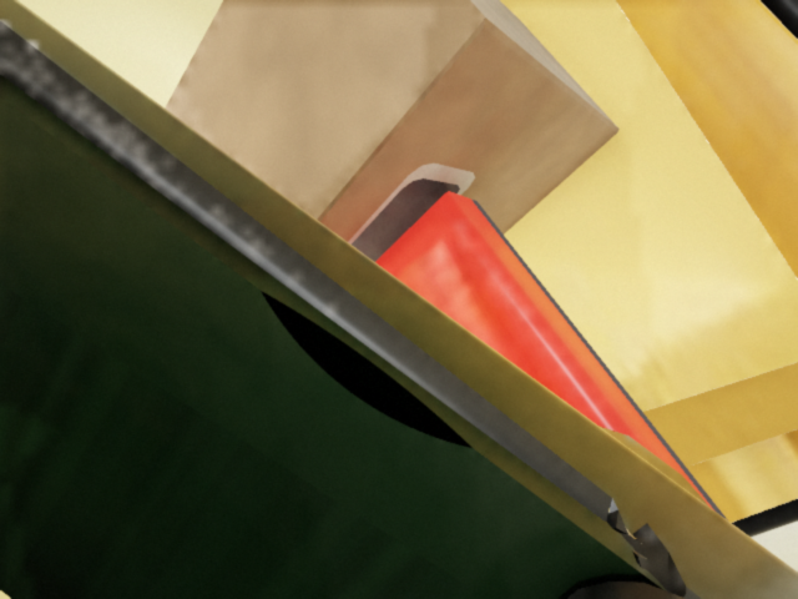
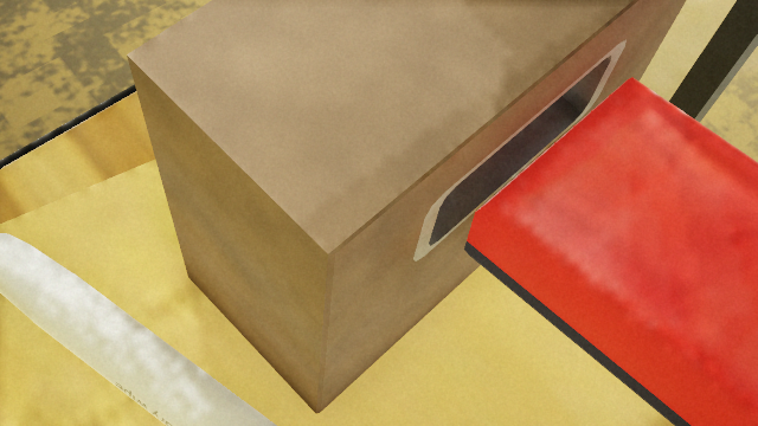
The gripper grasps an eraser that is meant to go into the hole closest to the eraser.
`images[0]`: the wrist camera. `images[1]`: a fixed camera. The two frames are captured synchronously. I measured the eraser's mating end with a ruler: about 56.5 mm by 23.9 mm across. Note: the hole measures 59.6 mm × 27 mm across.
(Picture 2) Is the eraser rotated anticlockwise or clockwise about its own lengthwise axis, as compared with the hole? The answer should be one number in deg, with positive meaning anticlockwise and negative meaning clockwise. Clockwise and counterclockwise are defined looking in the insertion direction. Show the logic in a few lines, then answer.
Across its leading end, its midline runs from (469, 231) to (614, 98)
Matched to the hole, that would run from (468, 235) to (616, 94)
So it's rolled about 3° clockwise
=> -3

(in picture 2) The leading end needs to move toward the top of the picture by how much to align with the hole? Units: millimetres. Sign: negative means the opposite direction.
-2.0

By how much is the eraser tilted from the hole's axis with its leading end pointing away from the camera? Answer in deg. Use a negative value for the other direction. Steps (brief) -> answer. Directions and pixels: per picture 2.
If it were straight, the eraser would be seen about 80° from end-on
It's seen about 77° from end-on
Its back end leans 80 - 77 = 3° nearer to the camera, so its leading end points further from the camera
=> +3

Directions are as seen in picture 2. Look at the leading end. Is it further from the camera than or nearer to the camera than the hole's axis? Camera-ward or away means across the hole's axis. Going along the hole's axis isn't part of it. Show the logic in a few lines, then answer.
Picture 2: leading end at (546, 161), hole at (521, 150)
Picture 1: leading end at (389, 265), hole at (369, 256)
Let g be the gap along the axis, d the offset away from picture 2's camera, and s the offset downward in picture 2
s ≈ -2.0 mm
In picture 2 it looks 6.1 mm out along the axis: 0.98 g + 0.21 d = 6.1
In picture 1 it looks 3.1 mm across the axis (right is positive): 0.89 d - 0.45 s = 3.1
Solving: g = 5.7 mm, d = 2.5 mm
=> Further

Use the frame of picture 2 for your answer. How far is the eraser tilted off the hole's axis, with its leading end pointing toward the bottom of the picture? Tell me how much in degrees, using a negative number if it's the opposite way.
+4

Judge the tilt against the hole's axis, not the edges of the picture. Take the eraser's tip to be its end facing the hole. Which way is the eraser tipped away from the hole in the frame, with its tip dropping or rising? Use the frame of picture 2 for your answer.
dropping

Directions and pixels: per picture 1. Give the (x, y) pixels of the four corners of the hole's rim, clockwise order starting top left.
(413, 176), (465, 186), (339, 313), (278, 323)

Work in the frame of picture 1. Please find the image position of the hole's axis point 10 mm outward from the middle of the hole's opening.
(388, 284)

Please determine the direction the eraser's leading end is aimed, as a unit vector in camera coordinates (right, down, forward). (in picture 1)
[-0.52, -0.79, 0.34]

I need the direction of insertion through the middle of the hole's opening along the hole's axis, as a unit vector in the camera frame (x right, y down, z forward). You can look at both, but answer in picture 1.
[-0.54, -0.80, 0.27]

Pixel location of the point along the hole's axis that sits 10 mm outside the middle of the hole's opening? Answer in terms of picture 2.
(553, 178)

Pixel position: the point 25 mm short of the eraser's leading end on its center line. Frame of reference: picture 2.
(632, 225)

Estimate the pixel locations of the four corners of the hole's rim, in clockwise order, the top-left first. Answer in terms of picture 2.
(442, 197), (616, 48), (583, 113), (426, 251)

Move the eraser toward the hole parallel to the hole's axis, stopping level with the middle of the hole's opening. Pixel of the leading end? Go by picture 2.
(528, 145)

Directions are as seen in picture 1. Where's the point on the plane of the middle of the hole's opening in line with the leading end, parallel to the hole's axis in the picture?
(378, 249)
